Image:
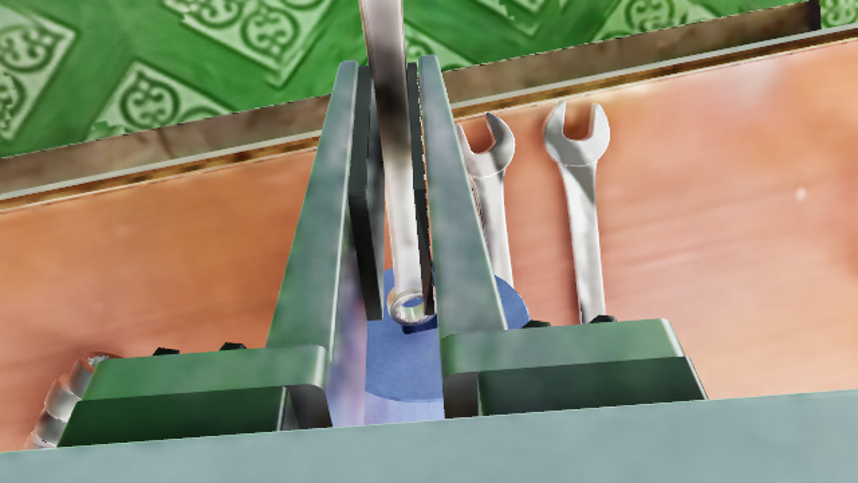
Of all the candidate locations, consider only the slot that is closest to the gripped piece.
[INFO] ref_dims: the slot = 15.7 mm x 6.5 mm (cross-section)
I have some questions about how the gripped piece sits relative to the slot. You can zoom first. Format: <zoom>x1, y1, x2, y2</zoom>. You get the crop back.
<zoom>330, 130, 560, 360</zoom>
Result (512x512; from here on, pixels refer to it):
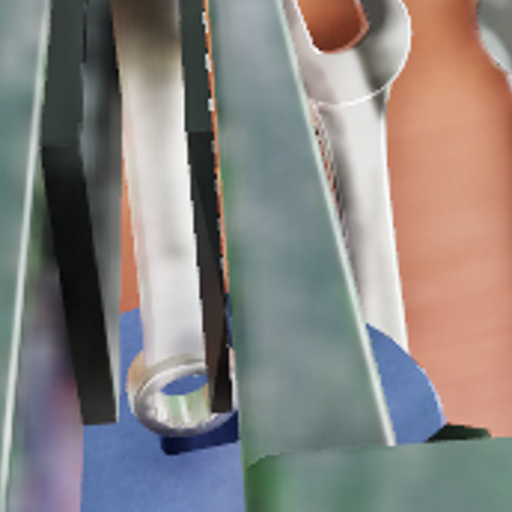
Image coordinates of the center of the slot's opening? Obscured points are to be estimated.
(216, 429)
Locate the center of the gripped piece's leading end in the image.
(189, 423)
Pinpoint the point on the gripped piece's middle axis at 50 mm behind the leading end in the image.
(155, 128)
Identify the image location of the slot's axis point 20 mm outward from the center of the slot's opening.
(204, 310)
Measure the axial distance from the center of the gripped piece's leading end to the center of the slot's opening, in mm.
1.7 mm
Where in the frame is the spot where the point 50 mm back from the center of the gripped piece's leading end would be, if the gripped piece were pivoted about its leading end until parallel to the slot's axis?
(151, 96)
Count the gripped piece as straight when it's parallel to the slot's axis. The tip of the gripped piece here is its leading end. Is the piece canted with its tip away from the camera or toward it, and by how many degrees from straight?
Tip away from the camera, 7°
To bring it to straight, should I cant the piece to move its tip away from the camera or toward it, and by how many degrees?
Tip toward the camera, 7°
